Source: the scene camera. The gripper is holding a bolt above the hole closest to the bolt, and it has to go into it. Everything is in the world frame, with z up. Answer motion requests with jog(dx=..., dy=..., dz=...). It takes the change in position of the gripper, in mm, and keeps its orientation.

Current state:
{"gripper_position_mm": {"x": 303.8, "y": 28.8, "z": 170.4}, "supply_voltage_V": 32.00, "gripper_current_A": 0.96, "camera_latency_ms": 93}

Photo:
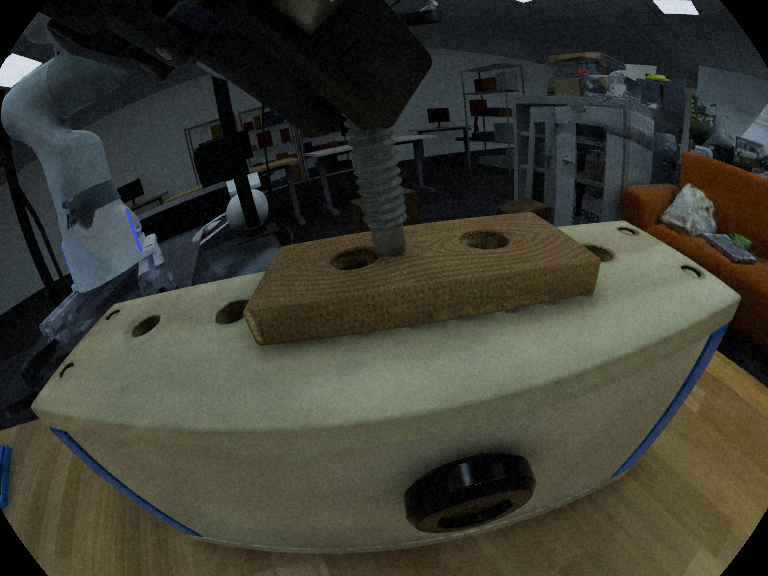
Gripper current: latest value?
0.96 A
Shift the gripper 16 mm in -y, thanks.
jog(dx=0.0, dy=-16.0, dz=0.0)
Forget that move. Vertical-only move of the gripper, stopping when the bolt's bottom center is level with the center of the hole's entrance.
jog(dx=0.0, dy=0.0, dz=-0.4)
